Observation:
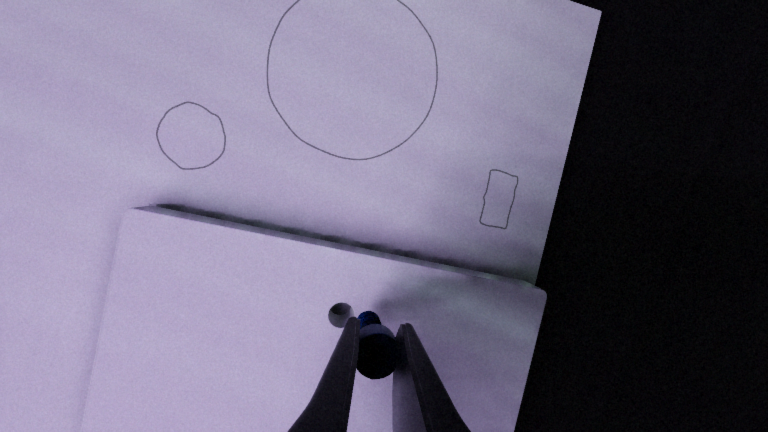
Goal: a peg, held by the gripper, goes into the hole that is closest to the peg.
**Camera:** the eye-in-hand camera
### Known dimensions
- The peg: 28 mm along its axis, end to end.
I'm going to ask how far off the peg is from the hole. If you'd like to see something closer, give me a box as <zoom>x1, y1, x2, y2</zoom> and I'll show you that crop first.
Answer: <zoom>320, 270, 430, 380</zoom>
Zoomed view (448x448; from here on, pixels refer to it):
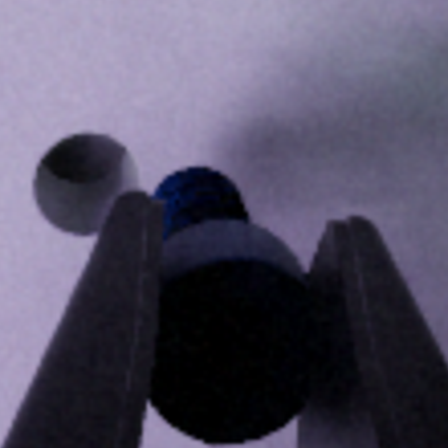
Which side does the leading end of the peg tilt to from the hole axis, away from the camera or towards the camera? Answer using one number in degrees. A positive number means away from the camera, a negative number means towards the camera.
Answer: 1.6
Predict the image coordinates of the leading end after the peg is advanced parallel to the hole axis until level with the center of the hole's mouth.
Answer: [183, 175]
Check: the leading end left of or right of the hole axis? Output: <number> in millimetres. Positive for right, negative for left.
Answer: 8.2
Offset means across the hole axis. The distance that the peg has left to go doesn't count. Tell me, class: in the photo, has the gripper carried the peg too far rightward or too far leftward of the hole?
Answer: It has carried it too far rightward.
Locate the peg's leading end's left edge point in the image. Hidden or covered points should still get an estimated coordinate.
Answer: [145, 223]
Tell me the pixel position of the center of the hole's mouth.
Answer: [87, 184]
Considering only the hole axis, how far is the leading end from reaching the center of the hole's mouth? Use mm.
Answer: 9.3 mm
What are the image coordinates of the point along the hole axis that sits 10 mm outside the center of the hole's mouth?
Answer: [91, 225]
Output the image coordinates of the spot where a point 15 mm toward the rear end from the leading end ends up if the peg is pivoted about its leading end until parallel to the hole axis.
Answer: [215, 285]
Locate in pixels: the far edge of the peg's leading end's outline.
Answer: [203, 259]
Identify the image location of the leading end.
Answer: [194, 212]
